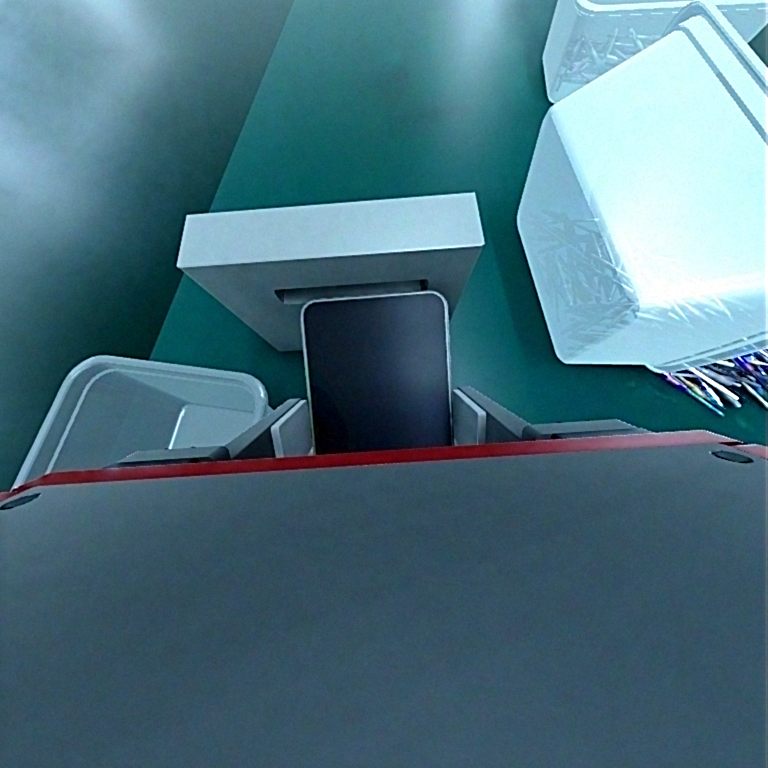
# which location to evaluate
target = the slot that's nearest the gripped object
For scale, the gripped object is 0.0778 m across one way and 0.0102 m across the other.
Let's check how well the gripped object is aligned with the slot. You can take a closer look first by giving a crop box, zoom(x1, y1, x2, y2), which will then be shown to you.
zoom(190, 200, 590, 600)
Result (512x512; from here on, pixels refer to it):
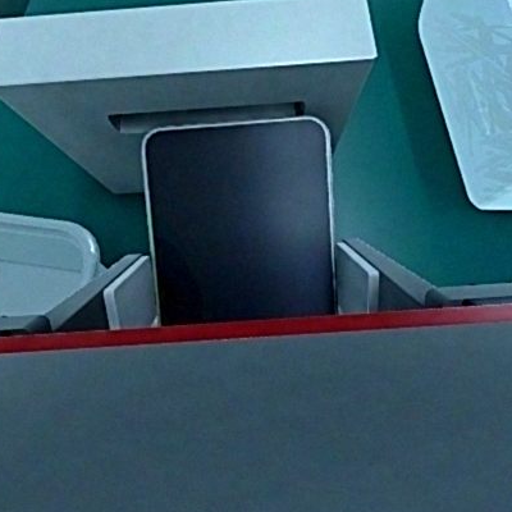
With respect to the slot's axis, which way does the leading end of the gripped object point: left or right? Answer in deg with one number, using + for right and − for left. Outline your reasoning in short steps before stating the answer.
Leading end at [233, 122]
50 mm back along its center line: [242, 242]
If it were straight, that would be at [238, 239]
The difference has a component of 5.4 px right
At about 2.49 px/mm, that's 5.4 / 2.49 = 2.2 mm
Its rear end leans asin(2.2 / 50) = 3° that way, so its leading end points left
Answer: -3
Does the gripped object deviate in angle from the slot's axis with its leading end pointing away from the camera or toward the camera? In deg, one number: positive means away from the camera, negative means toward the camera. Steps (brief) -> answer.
If it were straight, the gripped object would be seen about 55° from end-on
It's seen about 74° from end-on
Its rear end leans 74 - 55 = 19° away from the camera, so its leading end points toward the camera
Answer: -19
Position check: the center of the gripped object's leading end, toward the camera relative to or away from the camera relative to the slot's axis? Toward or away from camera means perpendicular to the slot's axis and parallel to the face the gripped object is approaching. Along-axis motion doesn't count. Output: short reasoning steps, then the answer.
Leading end at [233, 122], slot at [207, 118]
Gap along the axis ≈ 3.0 mm
Pushed straight in, it lands at [233, 116]
Its miss has a component of 2.0 px toward the camera
Scale that way ≈ 1.49 px/mm
Offset = 2.0 / 1.49 = 1.3 mm
Answer: Toward
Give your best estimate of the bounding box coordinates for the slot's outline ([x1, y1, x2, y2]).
[104, 101, 306, 134]
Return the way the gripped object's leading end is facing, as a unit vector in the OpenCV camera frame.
[-0.07, -0.99, -0.07]
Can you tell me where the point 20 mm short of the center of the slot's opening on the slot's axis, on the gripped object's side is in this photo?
[208, 161]
